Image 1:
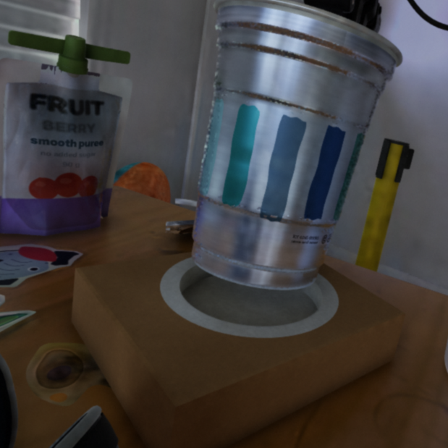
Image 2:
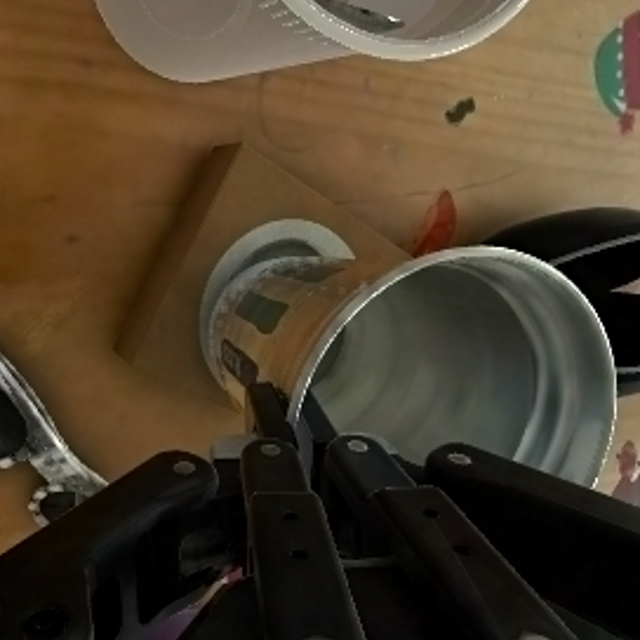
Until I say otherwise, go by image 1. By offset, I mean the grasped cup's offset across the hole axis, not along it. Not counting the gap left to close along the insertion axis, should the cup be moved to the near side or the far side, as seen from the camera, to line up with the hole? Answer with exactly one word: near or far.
near

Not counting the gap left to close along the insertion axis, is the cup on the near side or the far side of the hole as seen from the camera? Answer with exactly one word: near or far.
far

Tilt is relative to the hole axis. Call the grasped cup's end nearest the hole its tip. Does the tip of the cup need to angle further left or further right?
Further right

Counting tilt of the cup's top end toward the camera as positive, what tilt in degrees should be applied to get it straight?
8°

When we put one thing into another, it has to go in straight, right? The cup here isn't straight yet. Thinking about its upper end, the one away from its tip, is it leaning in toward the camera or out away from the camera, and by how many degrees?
Out away from the camera, 8 degrees.

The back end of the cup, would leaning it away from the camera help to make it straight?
No

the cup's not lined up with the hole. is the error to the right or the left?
to the left

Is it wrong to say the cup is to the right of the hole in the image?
Yes

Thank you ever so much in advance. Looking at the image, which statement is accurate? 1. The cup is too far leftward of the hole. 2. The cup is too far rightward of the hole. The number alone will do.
1
